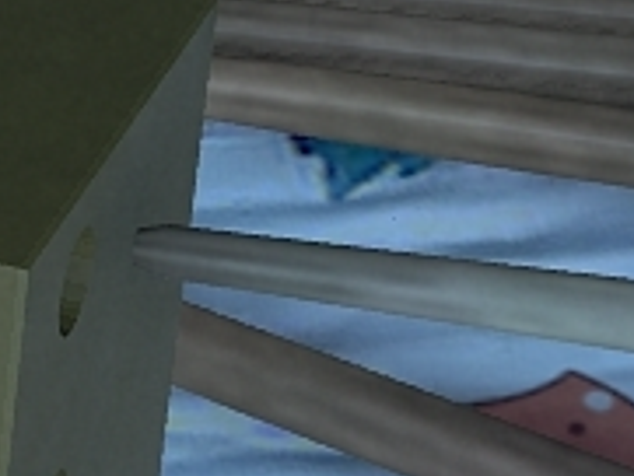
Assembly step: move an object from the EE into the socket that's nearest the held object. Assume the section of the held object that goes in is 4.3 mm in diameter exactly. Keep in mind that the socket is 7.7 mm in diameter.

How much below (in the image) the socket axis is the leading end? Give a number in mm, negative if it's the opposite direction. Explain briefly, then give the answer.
Leading end at (137, 247), socket at (76, 281)
Gap along the axis ≈ 3.3 mm
Pushed straight in, it lands at (90, 236)
Its miss has a component of 47.4 px toward the top of the picture
Scale that way ≈ 14.98 px/mm
Offset = 47.4 / 14.98 = 3.2 mm
Final answer: -3.2
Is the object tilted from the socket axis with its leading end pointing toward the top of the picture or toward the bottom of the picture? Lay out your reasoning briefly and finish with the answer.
Leading end at (137, 247)
30 mm back along its center line: (586, 309)
If it were straight, that would be at (585, 353)
The difference has a component of 42.4 px toward the top of the picture
At about 15.62 px/mm, that's 42.4 / 15.62 = 2.7 mm
Its rear end leans asin(2.7 / 30) = 5° that way, so its leading end points toward the bottom of the picture
Final answer: Down
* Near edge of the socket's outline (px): (64, 278)
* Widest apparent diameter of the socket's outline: 114 px
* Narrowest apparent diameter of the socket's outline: 24 px
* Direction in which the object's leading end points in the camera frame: [-0.92, -0.10, 0.39]
